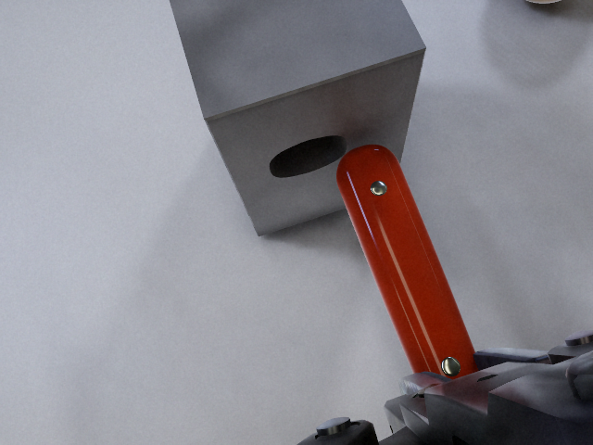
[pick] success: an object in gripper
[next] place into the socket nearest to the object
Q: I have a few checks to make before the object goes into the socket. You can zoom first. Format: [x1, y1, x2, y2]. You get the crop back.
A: [200, 40, 570, 410]
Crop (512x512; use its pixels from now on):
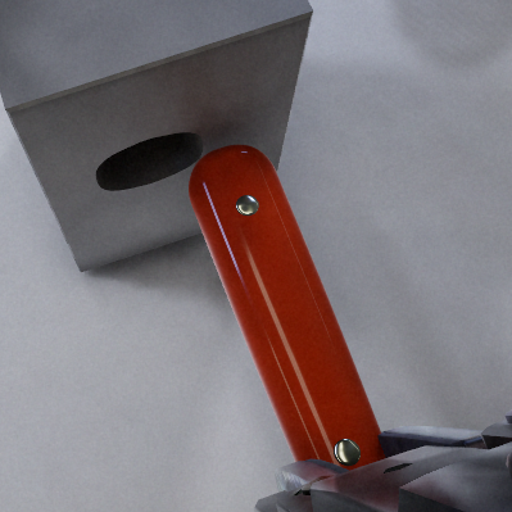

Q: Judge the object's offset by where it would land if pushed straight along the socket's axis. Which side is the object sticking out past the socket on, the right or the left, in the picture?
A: right

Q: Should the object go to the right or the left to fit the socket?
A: It should go to the left.

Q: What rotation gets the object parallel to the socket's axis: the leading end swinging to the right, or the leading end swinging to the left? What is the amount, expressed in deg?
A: left, 1°

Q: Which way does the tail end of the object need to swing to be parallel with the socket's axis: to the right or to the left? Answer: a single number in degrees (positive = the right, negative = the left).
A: 1
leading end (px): (219, 152)
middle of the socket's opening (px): (150, 162)
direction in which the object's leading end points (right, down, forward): [-0.29, -0.88, 0.37]
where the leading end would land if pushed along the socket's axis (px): (213, 139)
